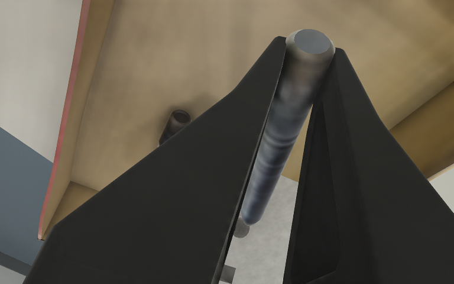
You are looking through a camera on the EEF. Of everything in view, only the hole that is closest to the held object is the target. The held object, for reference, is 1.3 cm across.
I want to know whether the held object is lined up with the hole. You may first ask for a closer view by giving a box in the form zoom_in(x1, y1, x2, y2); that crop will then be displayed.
zoom_in(220, 174, 330, 284)
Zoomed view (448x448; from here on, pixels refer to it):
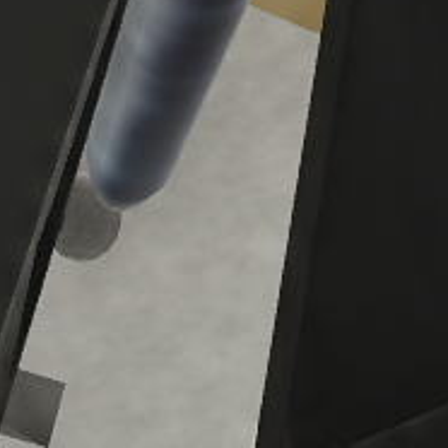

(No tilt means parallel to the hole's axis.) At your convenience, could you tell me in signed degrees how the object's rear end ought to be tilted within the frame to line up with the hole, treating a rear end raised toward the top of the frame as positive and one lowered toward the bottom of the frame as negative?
-17°

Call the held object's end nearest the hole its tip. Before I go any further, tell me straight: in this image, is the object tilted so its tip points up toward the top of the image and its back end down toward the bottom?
No

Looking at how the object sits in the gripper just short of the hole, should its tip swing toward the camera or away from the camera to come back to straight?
Its tip should swing 20° toward the camera.

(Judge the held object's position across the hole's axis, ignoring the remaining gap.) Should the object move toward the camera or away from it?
toward

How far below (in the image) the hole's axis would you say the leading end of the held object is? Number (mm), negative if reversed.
-4

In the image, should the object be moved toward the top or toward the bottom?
Bottom

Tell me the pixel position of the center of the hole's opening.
(82, 216)

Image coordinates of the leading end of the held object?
(117, 192)

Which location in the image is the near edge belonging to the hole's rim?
(42, 213)

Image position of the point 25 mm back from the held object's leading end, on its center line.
(136, 137)

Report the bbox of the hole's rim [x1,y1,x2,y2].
[42, 172, 121, 261]

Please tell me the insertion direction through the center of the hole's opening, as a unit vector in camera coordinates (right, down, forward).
[-0.37, 0.19, 0.91]

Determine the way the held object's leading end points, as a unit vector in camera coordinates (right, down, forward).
[-0.05, 0.52, 0.86]

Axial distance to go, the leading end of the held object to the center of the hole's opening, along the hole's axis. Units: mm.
9 mm

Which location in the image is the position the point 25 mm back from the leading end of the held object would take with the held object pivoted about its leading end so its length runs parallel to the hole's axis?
(193, 196)

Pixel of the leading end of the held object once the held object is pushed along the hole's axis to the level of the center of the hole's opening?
(94, 190)

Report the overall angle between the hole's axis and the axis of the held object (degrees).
26
